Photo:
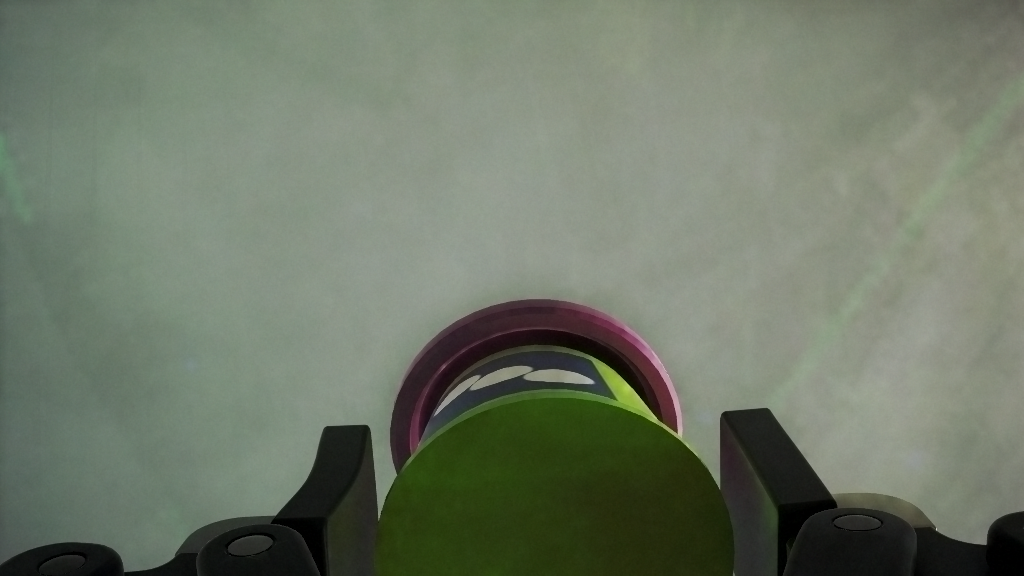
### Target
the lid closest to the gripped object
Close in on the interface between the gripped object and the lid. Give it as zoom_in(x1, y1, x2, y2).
zoom_in(350, 56, 870, 576)
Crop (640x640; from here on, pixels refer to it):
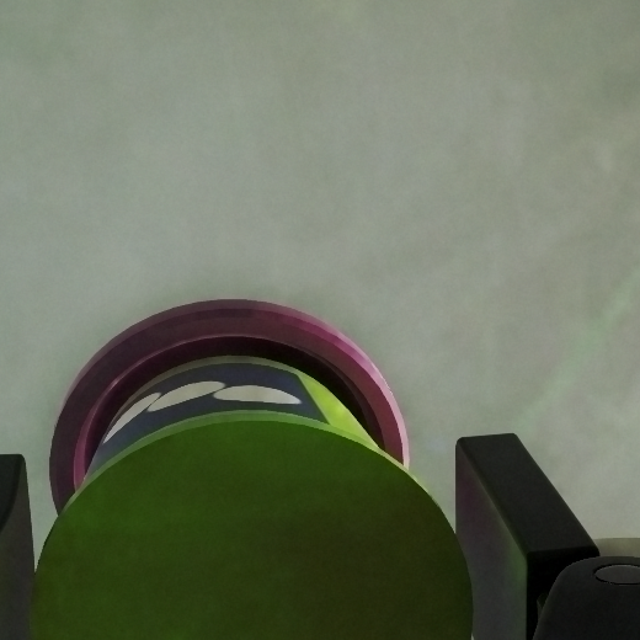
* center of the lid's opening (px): (229, 472)
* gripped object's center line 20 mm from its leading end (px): (232, 530)
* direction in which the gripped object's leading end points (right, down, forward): [0.01, -0.21, 0.98]
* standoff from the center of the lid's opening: 3 mm
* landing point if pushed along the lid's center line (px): (230, 467)

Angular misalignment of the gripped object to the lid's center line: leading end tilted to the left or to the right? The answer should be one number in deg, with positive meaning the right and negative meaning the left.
1

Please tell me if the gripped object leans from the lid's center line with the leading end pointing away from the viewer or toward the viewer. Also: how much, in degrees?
5° away

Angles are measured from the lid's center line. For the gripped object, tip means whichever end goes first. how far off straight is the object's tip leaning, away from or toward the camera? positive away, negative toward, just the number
+5°

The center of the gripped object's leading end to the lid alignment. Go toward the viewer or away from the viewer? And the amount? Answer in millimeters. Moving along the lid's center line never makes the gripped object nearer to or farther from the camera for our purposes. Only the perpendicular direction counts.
1 mm away
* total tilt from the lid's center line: 5°
